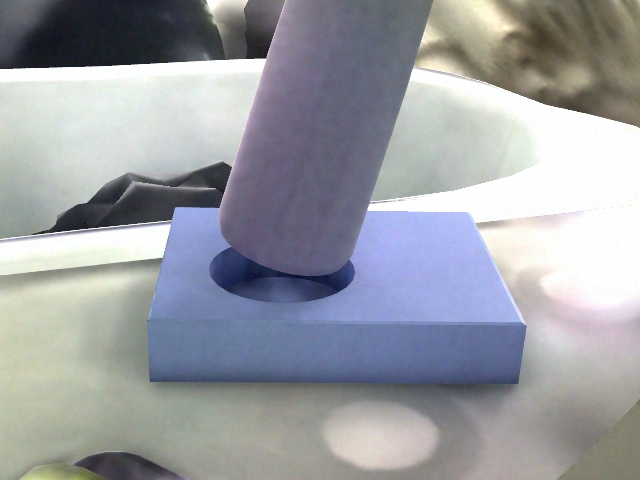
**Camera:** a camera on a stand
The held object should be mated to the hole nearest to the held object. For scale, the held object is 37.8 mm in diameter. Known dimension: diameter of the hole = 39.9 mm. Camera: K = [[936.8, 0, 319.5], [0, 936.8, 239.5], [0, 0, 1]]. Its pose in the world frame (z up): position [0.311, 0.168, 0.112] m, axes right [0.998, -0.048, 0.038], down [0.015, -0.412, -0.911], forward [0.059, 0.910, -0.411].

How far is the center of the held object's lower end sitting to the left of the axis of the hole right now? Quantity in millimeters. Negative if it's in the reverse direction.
-0.1

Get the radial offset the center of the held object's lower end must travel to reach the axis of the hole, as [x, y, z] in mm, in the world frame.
[-0.1, 0.1, 0.0]

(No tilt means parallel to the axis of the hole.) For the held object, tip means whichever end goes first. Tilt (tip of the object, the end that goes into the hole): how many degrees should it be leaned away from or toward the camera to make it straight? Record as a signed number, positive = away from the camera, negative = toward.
-3°

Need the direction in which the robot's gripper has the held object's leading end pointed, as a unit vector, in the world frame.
[-0.25, 0.06, -0.97]

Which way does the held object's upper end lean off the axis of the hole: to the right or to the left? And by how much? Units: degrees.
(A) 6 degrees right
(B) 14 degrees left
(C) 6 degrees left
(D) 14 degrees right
D
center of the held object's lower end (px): [283, 241]
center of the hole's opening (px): [282, 268]
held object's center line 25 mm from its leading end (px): [309, 159]
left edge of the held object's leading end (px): [218, 224]
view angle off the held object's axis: 64 degrees
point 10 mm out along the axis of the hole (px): [283, 235]
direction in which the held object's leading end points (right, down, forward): [-0.29, 0.85, 0.43]
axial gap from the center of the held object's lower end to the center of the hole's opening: 8.2 mm
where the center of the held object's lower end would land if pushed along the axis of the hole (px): [282, 268]
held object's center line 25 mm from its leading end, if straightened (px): [285, 153]
